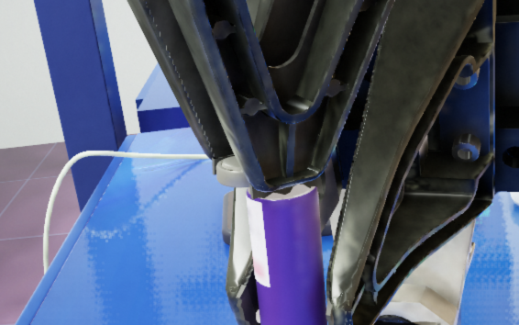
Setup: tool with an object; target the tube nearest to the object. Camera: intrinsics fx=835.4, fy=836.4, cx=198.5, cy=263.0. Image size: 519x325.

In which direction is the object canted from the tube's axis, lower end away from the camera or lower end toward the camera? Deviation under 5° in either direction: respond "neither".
neither
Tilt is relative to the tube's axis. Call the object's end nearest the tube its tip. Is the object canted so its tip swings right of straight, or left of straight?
Left
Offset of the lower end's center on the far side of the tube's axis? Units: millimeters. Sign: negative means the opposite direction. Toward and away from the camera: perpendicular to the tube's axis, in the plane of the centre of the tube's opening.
0
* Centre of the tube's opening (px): (281, 187)
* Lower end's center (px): (241, 179)
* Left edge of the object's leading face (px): (216, 180)
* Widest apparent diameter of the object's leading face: 50 px
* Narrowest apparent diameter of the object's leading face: 17 px
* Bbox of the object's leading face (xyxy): [216, 170, 266, 188]
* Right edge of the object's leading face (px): (266, 178)
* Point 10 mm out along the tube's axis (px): (276, 133)
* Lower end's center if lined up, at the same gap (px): (280, 174)
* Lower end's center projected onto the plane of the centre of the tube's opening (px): (243, 191)
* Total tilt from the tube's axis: 5°
